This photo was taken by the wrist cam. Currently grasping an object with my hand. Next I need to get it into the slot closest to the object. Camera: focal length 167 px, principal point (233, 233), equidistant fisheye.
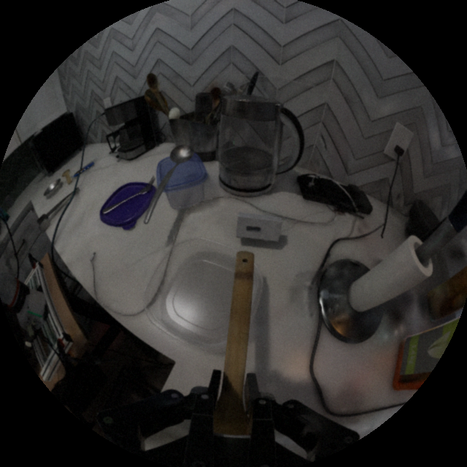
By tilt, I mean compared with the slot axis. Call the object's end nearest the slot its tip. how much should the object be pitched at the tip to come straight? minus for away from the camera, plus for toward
-12°
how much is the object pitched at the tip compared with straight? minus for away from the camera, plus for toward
+12°
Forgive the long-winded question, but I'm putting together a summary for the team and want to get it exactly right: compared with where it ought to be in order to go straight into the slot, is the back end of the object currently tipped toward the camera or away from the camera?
Away
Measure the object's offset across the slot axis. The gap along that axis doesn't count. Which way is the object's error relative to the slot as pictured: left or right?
Left
